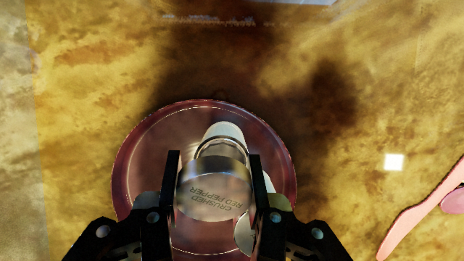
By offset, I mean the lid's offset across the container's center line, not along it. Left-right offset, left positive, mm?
3.2 mm
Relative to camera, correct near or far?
Far
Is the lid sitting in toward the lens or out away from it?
in
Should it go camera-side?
No.
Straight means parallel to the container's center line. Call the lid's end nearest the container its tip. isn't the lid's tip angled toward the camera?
yes
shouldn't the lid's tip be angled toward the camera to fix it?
no
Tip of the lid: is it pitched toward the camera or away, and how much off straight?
Toward, 27°
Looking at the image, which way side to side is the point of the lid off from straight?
Left
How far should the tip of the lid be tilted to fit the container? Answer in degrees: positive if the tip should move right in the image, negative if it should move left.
+6°
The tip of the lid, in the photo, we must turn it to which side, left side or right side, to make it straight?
right
